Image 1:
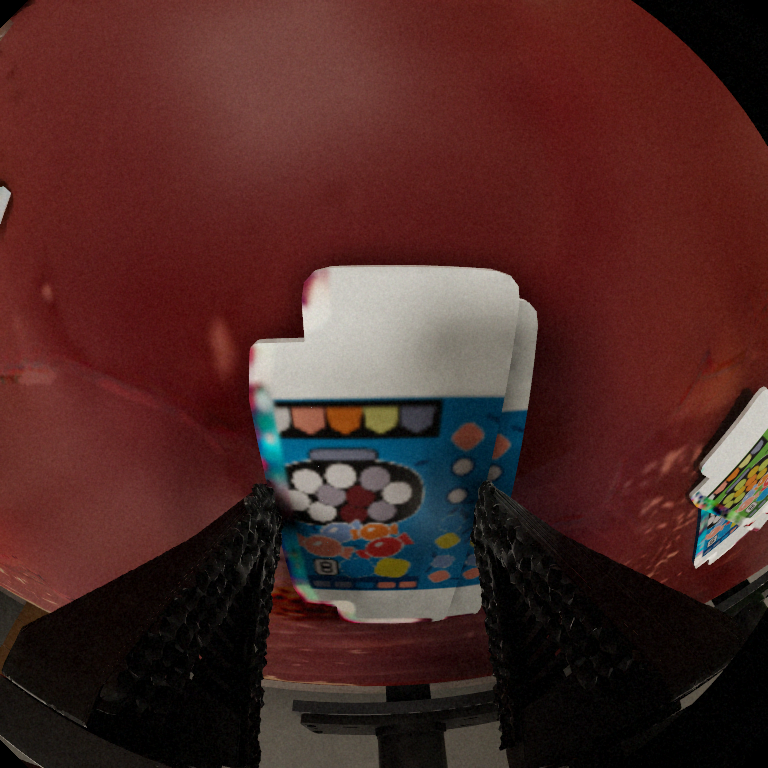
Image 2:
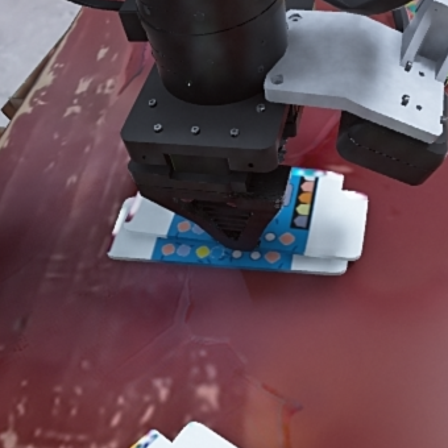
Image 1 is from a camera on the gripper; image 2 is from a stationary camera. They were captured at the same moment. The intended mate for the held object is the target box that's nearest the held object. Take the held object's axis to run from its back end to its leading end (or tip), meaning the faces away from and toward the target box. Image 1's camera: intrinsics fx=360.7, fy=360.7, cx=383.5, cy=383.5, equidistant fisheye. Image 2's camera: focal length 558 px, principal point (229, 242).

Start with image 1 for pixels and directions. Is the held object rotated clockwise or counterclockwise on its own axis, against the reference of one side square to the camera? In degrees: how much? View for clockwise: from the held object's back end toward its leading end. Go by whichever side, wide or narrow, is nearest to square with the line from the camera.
Clockwise, 1°
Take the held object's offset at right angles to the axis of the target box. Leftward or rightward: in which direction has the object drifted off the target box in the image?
Leftward
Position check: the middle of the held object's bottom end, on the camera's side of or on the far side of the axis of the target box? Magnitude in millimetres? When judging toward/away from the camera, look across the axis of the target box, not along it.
Camera's side, 9 mm
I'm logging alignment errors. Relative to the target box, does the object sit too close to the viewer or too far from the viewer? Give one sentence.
It sits too close to the viewer.
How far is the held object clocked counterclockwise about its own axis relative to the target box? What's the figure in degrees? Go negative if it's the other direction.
-4
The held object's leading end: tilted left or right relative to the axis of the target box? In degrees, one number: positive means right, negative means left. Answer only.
0
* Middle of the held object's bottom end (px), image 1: (375, 511)
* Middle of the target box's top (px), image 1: (414, 526)
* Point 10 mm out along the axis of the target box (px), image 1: (417, 551)
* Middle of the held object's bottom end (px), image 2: (246, 205)
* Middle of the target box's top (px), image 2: (228, 221)
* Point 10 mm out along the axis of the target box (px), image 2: (226, 210)
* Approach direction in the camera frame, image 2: [0.15, 0.57, 0.80]
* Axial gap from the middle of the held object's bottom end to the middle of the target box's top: 1 mm
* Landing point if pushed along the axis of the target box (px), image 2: (246, 206)
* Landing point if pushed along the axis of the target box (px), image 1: (375, 509)
